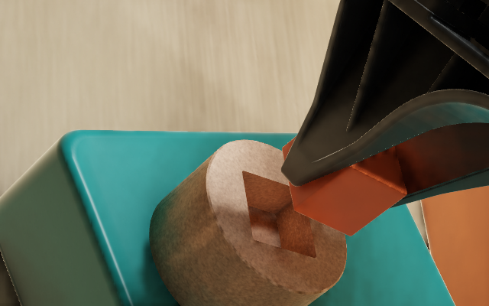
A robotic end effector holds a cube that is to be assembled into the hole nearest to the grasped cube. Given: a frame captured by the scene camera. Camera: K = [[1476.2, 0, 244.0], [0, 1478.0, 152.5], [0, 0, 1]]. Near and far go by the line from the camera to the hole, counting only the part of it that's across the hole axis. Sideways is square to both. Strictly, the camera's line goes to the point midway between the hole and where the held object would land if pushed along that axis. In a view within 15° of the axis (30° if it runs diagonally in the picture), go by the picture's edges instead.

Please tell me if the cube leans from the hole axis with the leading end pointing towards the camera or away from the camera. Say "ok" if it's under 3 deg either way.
towards
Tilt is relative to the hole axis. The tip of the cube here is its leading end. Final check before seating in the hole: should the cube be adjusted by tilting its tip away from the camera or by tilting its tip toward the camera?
It should be adjusted by tilting its tip 6.2° away from the camera.
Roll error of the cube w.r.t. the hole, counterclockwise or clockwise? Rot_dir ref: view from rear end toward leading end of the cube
clockwise
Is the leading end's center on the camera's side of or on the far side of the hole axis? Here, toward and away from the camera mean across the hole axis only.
far side
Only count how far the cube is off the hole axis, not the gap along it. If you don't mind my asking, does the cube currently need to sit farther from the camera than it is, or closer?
closer
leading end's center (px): (315, 192)
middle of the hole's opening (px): (279, 214)
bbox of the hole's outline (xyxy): [241, 170, 316, 258]
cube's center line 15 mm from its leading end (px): (344, 170)
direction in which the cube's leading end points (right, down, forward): [-0.66, 0.55, 0.51]
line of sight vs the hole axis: 52.8 deg
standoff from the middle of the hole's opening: 15.5 mm
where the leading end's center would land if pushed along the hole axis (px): (289, 214)
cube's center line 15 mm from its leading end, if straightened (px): (341, 171)
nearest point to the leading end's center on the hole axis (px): (305, 192)
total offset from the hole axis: 5.3 mm
